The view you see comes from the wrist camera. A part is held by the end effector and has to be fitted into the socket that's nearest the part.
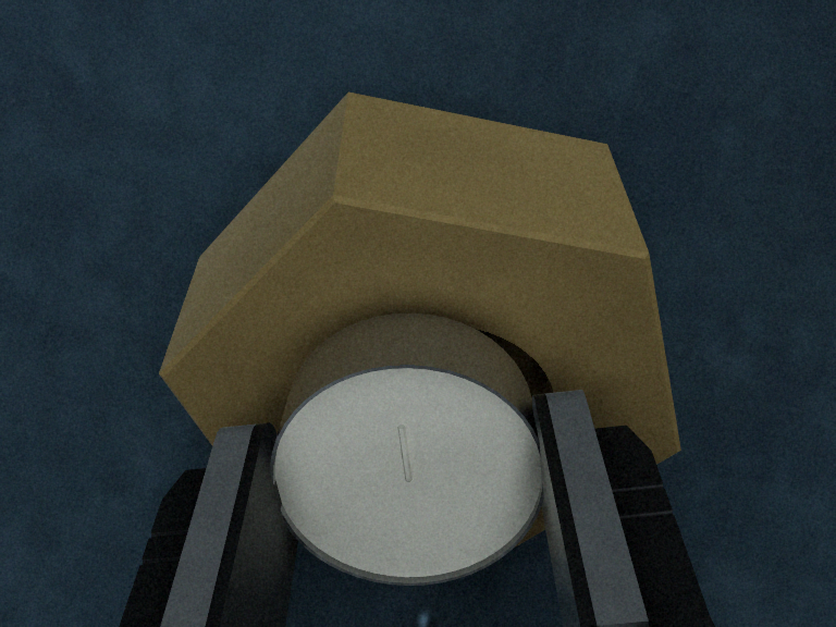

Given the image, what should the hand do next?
Tilt the part's back end 13 degrees farther from the camera, pivoting on its leading end. Shift the part 3.5 mm right and 6.0 mm farther from the camera. Then guide it straight in.
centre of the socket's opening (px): [432, 416]
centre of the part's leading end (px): [410, 421]
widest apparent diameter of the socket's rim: 246 px
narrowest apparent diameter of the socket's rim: 167 px
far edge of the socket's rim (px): [431, 492]
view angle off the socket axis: 48 degrees
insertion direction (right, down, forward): [0.00, -0.65, 0.76]
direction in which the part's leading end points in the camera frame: [0.01, -0.45, 0.89]
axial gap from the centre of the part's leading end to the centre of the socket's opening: 6.5 mm
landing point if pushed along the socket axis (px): [410, 391]
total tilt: 13 degrees
